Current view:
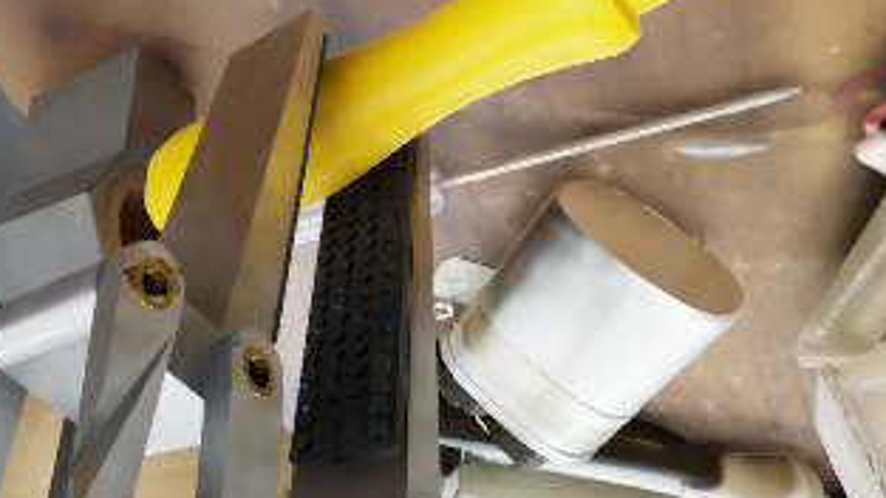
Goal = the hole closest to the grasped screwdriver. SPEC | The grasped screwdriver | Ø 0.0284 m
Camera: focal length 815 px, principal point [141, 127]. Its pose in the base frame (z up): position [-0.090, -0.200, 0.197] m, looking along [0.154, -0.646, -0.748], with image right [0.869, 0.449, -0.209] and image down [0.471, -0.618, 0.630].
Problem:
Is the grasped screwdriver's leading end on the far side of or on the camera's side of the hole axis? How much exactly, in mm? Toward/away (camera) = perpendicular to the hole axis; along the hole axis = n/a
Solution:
Camera's side, 8.2 mm
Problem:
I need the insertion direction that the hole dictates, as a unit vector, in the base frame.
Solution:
[-0.46, -0.89, 0.00]
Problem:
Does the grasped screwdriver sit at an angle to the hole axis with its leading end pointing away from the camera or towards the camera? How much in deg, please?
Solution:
Away, 7°
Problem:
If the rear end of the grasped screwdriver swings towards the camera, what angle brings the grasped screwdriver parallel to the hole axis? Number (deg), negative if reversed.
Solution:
-7
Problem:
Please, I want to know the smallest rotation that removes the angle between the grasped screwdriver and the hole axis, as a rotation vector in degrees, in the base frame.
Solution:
[-1, 0, -10]
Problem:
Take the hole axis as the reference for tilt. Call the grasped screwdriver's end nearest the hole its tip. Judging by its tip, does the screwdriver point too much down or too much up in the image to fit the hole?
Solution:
down
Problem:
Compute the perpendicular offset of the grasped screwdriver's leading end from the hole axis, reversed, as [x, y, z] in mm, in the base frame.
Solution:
[10.0, -5.1, -1.6]
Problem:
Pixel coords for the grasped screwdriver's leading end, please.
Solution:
[166, 209]
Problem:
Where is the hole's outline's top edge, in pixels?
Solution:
[138, 184]
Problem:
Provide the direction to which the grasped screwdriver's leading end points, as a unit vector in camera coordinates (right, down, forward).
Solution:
[-0.69, 0.44, 0.58]
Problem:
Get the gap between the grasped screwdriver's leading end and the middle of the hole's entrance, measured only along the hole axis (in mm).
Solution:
10.3 mm
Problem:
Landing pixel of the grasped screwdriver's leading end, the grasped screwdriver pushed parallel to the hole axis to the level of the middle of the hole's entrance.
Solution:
[132, 221]
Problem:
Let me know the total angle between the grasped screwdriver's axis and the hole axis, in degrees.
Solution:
10°
